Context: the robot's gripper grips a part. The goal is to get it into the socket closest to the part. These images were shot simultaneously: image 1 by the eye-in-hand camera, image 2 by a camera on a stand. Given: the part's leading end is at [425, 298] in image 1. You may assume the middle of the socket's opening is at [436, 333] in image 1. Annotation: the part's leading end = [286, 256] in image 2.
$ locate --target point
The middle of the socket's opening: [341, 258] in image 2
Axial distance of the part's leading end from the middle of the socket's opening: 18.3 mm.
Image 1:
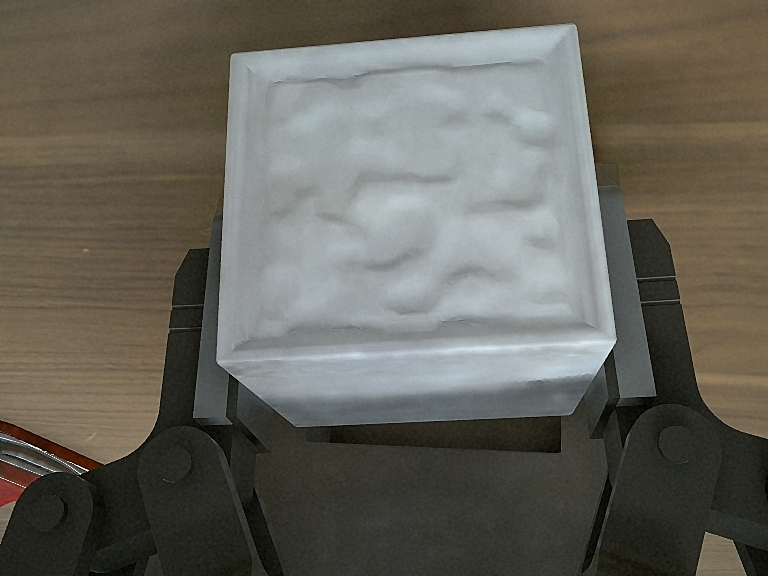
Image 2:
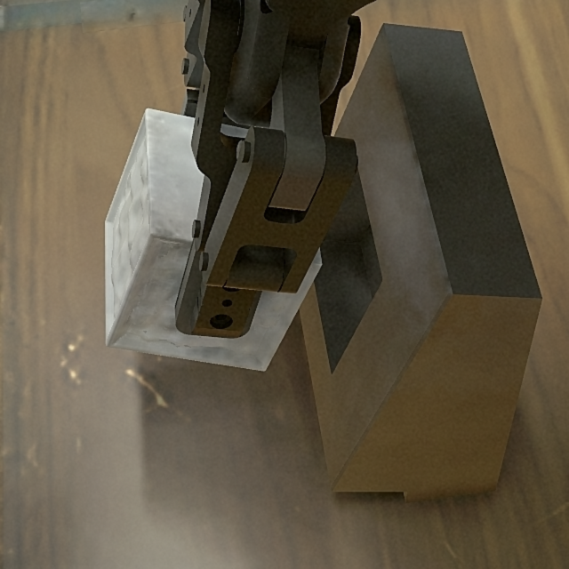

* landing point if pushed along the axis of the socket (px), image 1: [437, 331]
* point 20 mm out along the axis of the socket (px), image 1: [424, 297]
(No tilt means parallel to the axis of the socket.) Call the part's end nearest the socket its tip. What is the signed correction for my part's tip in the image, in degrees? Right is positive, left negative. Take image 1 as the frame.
2.5°
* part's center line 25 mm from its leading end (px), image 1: [417, 254]
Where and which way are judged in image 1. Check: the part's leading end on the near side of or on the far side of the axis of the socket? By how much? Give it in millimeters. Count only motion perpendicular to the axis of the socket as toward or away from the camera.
0 mm
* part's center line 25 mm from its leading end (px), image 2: [210, 242]
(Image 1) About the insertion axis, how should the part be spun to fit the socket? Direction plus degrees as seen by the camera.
CW 5.8°
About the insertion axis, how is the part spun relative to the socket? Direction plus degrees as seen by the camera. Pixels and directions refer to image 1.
CCW 5.8°
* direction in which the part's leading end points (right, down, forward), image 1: [0.11, 0.32, 0.94]
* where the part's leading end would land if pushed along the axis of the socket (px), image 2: [340, 259]
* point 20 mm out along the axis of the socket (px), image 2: [281, 255]
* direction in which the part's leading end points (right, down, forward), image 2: [0.93, 0.17, 0.32]
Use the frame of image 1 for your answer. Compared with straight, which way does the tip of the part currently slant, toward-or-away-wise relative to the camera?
Away from the camera
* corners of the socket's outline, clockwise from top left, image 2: [351, 139], [382, 280], [331, 375], [306, 240]
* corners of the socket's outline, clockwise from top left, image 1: [331, 232], [561, 230], [562, 453], [304, 441]
